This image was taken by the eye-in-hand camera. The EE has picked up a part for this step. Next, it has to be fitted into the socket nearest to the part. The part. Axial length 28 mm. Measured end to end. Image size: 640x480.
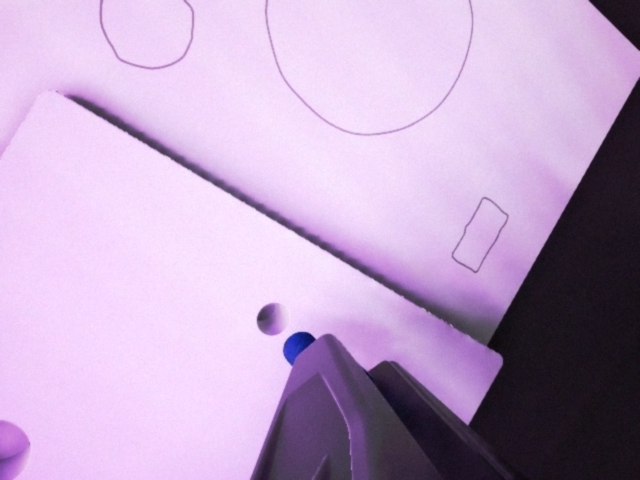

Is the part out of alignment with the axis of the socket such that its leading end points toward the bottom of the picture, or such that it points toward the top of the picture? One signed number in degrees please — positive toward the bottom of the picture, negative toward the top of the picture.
-0.2
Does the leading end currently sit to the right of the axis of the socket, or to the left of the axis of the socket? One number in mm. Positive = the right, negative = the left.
-1.5
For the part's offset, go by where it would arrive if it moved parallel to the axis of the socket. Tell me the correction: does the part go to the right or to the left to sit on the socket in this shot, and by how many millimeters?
To the right, 1.5 millimeters
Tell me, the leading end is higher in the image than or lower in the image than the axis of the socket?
Higher
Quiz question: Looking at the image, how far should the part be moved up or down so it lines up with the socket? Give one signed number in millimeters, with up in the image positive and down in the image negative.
-1.3 mm
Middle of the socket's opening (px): (273, 319)
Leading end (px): (299, 347)
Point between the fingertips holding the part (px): (344, 357)
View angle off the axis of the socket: 23.2 degrees
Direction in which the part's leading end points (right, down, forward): [-0.34, -0.17, 0.93]
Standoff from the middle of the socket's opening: 26.3 mm
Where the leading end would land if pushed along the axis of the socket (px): (268, 315)
